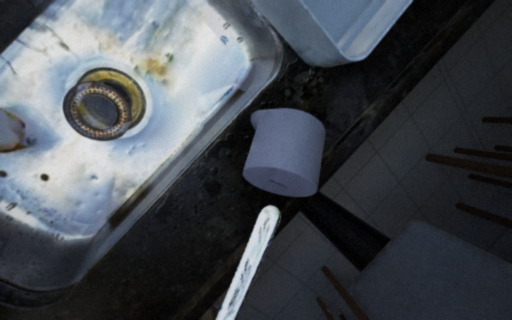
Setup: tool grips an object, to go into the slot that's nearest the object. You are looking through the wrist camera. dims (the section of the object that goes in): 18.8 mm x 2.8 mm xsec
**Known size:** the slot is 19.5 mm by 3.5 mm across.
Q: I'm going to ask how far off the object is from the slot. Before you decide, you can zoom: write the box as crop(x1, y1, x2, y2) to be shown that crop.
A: crop(190, 140, 330, 280)
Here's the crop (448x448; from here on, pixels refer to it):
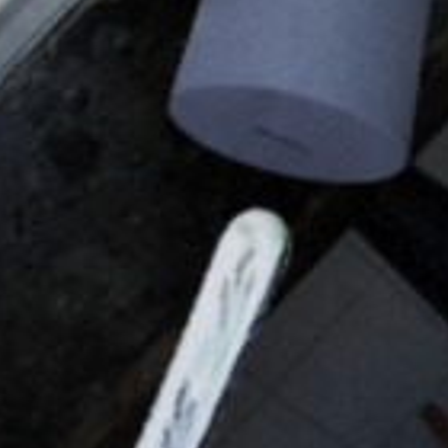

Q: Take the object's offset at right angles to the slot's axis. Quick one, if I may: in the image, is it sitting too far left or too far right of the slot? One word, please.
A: right

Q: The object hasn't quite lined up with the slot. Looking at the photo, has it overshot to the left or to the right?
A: It has overshot to the right.

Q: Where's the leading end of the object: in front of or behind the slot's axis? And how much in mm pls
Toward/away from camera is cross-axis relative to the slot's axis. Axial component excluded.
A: Can't tell exactly from this view: somewhere between 10 mm in front and 2 mm behind. A closer look or another angle would help.

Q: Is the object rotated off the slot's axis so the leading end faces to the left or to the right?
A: right

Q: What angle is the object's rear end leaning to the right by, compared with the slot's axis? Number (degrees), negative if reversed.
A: -11

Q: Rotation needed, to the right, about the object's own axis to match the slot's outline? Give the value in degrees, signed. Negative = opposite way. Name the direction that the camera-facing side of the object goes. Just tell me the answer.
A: 16
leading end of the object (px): (271, 212)
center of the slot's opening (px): (283, 140)
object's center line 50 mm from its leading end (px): (191, 396)
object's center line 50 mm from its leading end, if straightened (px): (226, 411)
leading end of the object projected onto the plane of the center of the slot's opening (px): (287, 141)
